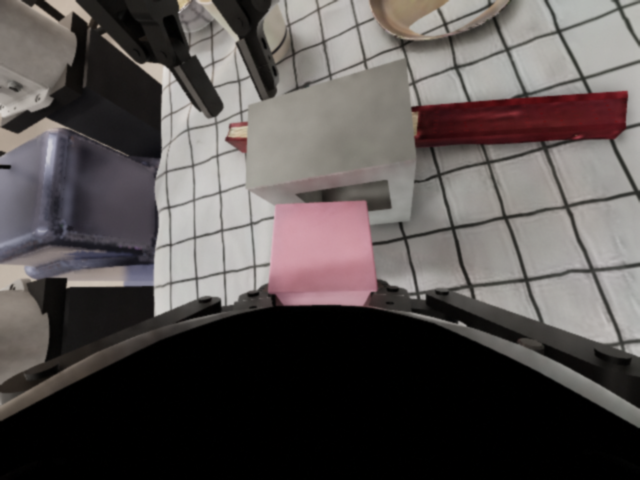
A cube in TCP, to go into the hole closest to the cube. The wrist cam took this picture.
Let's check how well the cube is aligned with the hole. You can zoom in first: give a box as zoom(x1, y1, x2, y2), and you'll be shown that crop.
zoom(120, 110, 370, 360)
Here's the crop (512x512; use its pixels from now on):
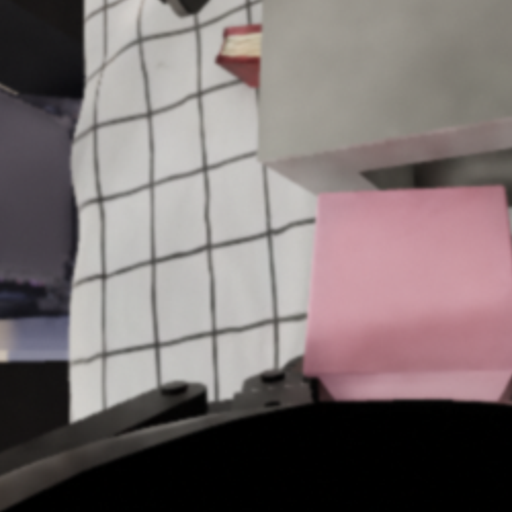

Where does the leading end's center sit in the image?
(413, 235)

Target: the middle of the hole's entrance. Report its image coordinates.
(467, 188)

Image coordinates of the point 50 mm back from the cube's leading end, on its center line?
(417, 396)

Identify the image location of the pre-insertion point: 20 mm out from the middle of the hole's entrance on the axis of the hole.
(470, 249)

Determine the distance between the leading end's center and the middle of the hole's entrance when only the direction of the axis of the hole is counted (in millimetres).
15.2 mm

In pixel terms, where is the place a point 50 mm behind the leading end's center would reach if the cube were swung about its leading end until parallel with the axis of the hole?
(417, 400)

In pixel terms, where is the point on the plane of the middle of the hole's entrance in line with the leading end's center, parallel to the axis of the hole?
(412, 189)

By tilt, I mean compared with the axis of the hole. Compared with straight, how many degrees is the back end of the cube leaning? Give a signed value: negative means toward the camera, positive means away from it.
-17.5°

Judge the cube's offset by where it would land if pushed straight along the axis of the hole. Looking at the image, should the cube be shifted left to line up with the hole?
No

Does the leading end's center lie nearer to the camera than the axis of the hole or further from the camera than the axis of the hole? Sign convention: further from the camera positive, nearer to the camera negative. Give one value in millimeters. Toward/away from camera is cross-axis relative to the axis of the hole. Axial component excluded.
-1.8

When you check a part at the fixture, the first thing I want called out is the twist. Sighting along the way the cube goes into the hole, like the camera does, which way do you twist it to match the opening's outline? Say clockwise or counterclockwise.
counterclockwise

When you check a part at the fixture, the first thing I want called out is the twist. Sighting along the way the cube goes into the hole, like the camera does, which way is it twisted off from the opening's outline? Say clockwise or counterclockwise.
clockwise
